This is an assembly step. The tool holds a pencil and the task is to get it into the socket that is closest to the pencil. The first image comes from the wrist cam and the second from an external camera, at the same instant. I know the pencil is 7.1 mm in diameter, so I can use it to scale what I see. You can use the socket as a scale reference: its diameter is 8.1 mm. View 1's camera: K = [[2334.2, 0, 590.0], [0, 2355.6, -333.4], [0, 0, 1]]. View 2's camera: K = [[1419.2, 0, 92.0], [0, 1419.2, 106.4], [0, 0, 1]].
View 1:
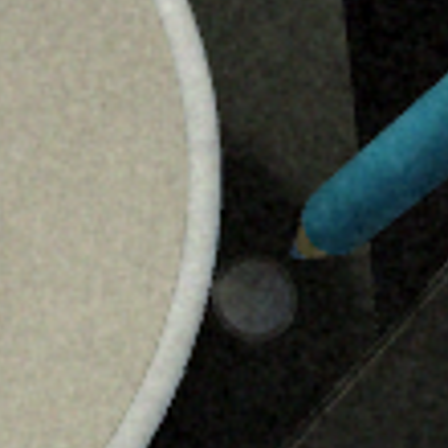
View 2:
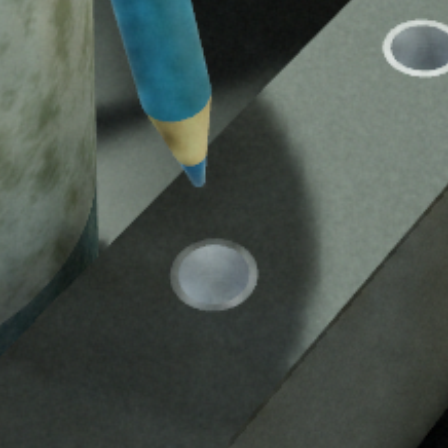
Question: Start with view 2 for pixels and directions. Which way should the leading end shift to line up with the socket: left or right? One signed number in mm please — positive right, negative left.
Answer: 0.5

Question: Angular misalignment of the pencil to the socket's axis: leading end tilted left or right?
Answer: right

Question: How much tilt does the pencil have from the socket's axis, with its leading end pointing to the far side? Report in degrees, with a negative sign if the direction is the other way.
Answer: 0

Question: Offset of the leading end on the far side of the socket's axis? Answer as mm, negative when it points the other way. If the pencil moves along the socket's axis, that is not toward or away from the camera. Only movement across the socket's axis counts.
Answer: 0.5
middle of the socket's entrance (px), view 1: [254, 297]
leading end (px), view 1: [295, 253]
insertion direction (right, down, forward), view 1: [-0.43, 0.49, 0.76]
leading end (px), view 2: [199, 183]
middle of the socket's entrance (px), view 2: [213, 274]
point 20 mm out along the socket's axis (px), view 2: [201, 163]
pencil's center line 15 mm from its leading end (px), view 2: [174, 91]
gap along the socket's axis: 16.0 mm
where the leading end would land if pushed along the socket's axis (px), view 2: [208, 270]
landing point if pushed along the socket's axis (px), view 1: [248, 297]
